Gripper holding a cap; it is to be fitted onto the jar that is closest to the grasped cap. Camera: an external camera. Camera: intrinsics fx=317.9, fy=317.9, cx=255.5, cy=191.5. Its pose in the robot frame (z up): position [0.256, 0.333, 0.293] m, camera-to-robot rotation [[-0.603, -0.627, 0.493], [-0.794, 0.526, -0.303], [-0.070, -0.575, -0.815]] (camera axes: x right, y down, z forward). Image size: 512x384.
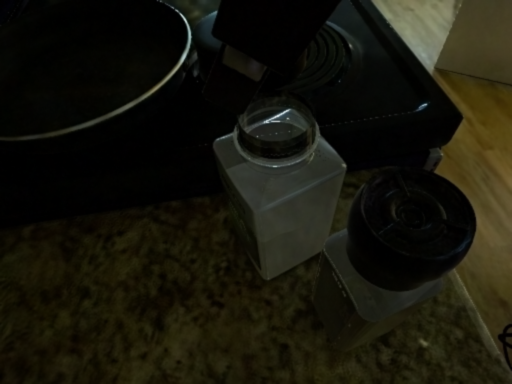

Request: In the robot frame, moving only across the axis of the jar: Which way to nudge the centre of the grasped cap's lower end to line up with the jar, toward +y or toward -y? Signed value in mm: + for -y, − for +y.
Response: 10.2

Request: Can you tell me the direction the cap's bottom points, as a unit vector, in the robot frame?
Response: [-0.07, 0.03, -1.00]

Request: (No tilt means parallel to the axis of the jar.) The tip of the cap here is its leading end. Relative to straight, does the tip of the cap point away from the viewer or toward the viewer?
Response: toward

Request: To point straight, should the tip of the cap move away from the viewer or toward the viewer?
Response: away

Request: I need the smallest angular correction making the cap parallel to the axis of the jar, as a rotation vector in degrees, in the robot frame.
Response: [-2, -4, 0]

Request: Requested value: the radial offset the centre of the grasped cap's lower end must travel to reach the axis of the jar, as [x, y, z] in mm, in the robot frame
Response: [-5.2, -10.2, 0.0]

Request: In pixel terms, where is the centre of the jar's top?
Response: (275, 113)

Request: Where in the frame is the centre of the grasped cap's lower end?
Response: (252, 64)

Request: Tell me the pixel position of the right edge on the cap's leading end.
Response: (305, 59)

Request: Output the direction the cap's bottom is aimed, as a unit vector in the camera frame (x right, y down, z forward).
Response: [0.09, 0.63, 0.77]

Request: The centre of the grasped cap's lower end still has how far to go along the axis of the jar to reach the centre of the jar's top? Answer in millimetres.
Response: 35.5 mm

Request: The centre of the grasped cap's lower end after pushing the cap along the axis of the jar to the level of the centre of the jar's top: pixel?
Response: (257, 117)
